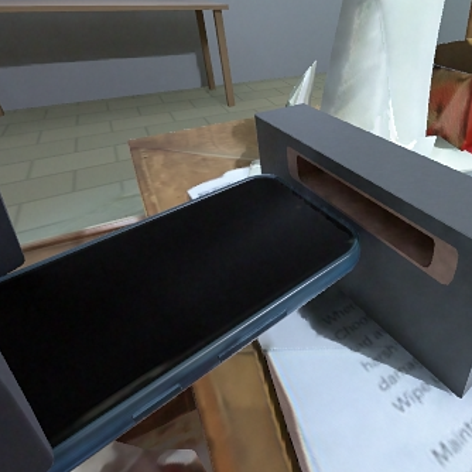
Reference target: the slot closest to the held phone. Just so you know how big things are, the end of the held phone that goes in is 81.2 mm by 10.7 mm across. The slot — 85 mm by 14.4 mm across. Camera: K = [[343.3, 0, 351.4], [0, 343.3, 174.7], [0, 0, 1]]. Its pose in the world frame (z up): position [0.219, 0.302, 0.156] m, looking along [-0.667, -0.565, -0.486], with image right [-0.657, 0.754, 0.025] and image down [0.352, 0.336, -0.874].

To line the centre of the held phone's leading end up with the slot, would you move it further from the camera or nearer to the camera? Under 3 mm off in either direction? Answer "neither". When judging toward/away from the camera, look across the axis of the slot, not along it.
Nearer
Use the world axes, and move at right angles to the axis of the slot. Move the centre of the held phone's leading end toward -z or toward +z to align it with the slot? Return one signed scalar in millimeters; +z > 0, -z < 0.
+13.0
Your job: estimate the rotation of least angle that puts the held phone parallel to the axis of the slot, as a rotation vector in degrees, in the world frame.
[0, -3, -2]
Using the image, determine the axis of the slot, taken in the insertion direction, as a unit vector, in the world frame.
[-0.99, 0.14, 0.00]
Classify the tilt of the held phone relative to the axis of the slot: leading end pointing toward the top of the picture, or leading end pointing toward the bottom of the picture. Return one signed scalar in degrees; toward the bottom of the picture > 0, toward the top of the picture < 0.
-3.7
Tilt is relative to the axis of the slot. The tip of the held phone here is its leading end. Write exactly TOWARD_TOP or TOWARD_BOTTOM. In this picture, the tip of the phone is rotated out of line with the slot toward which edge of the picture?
TOWARD_TOP
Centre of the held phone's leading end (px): (314, 206)
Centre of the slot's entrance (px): (352, 203)
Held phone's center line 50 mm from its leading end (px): (215, 257)
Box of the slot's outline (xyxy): [297, 154, 433, 267]
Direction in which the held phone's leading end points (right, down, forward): [0.73, -0.36, 0.58]
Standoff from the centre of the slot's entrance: 3.0 mm
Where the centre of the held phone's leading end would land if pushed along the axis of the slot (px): (319, 203)
